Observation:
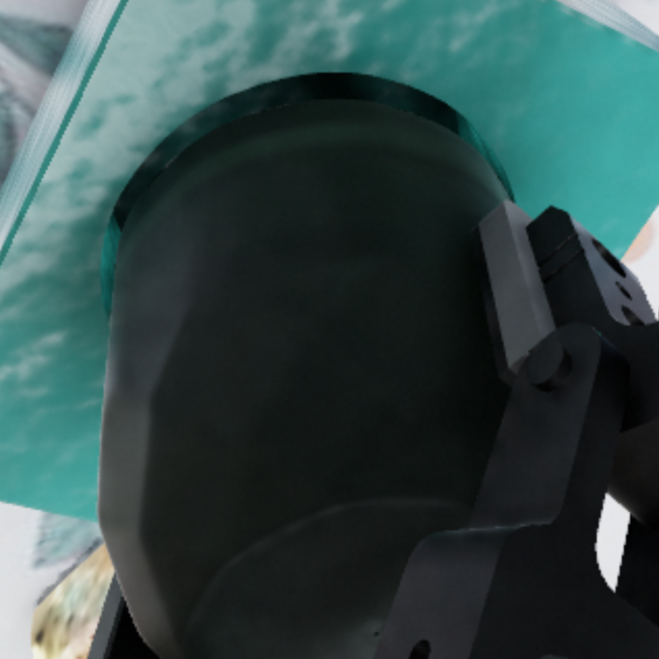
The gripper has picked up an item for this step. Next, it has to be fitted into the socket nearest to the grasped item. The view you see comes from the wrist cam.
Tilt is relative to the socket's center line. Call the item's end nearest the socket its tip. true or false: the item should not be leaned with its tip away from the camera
false

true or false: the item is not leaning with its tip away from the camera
true

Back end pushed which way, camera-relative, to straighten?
Toward the camera.

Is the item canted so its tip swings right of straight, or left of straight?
Right

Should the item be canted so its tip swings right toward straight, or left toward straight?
Left

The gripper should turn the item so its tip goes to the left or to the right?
So the tip goes to the left.
